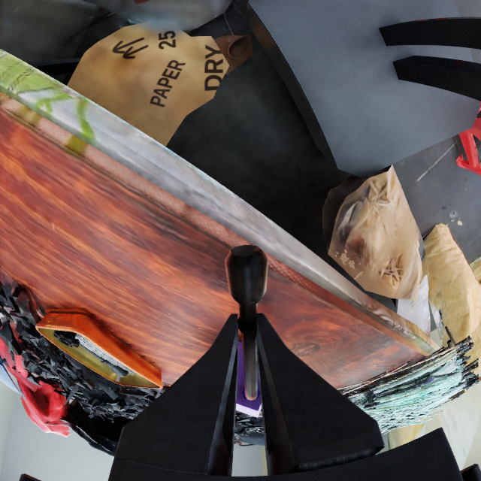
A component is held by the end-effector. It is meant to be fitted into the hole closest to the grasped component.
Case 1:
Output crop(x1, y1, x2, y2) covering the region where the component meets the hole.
crop(200, 350, 300, 450)
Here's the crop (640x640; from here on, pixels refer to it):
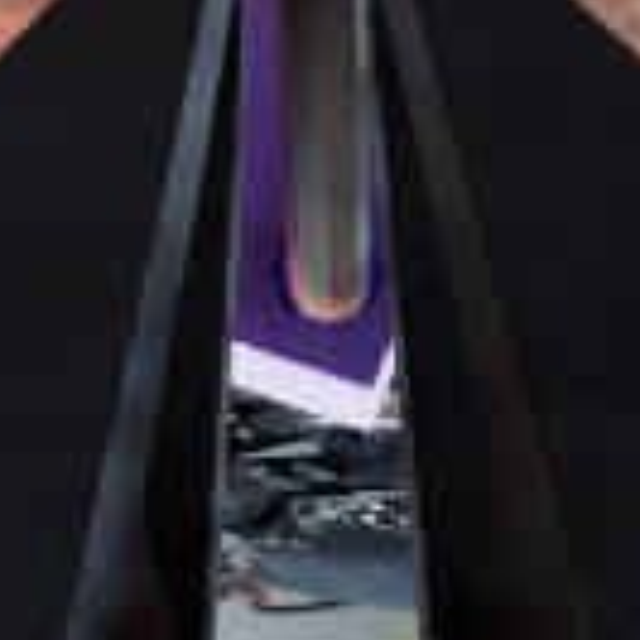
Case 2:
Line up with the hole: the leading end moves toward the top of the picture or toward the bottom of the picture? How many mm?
Up, 2.9 mm
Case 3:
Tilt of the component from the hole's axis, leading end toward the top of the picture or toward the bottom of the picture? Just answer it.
Down
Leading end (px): (329, 293)
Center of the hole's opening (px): (327, 274)
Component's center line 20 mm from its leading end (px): (326, 183)
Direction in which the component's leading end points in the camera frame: [0.05, 0.94, 0.34]
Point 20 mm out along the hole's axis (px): (324, 228)
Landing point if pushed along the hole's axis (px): (330, 299)
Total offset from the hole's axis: 2.9 mm
